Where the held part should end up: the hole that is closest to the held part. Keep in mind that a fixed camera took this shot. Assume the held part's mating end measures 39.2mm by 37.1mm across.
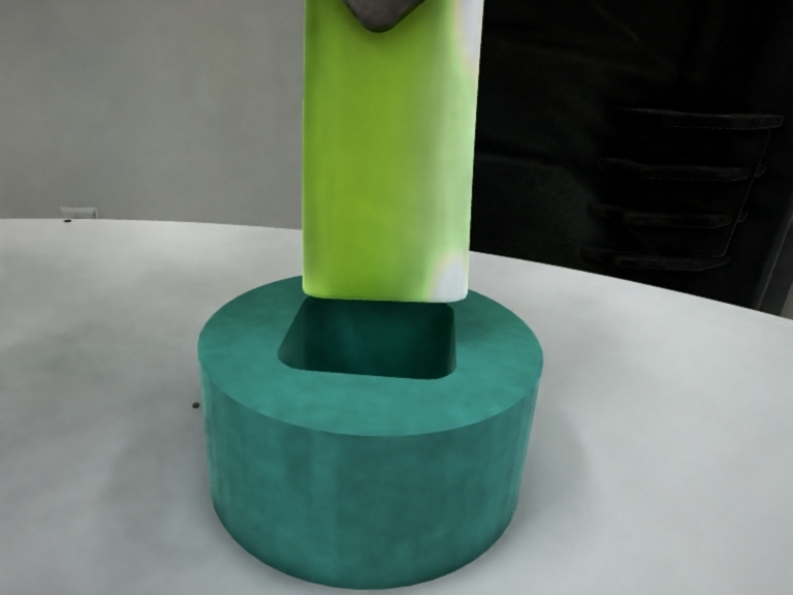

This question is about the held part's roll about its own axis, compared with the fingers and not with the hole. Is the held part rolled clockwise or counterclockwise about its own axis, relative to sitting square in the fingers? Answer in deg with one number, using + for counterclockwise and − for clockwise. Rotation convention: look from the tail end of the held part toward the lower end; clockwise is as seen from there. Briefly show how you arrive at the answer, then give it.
Across its lower end, its midline runs from (315, 282) to (465, 288)
Square in the fingers, that would run from (315, 282) to (465, 288)
So it's rolled about 0°
Answer: 0
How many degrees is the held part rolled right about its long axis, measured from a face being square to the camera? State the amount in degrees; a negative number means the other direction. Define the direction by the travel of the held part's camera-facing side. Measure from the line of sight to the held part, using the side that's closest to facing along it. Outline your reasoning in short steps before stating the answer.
Across its lower end, its midline runs from (315, 282) to (465, 288)
Square to the camera, that would run from (314, 283) to (465, 286)
So it's rolled about 5° left
Answer: -5
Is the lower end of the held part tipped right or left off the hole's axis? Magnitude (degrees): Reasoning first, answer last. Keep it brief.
Lower end at (390, 285)
50 mm back along its center line: (394, 69)
If it were straight, that would be at (403, 65)
The difference has a component of 8.5 px left
At about 4.57 px/mm, that's 8.5 / 4.57 = 1.9 mm
Its tail end leans asin(1.9 / 50) = 2° that way, so its lower end points right
Answer: 2° right
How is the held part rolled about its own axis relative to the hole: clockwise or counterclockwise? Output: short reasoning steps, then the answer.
Across its lower end, its midline runs from (315, 282) to (465, 288)
Matched to the hole, that would run from (315, 283) to (465, 287)
So it's rolled about 2° clockwise
Answer: clockwise
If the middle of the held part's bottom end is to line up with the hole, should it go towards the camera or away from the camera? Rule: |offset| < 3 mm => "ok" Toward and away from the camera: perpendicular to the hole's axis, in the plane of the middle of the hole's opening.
towards
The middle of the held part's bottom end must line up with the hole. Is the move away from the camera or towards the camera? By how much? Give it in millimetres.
11.9 mm towards
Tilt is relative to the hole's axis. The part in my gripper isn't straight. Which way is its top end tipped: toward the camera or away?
Away from the camera.
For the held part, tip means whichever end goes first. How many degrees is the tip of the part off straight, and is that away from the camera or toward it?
12°, toward the camera
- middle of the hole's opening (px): (373, 329)
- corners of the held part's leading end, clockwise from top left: (295, 298), (331, 270), (463, 275), (469, 304)
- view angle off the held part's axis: 80°
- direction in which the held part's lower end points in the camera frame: [-0.02, 0.98, 0.20]
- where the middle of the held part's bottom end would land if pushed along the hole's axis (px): (388, 309)
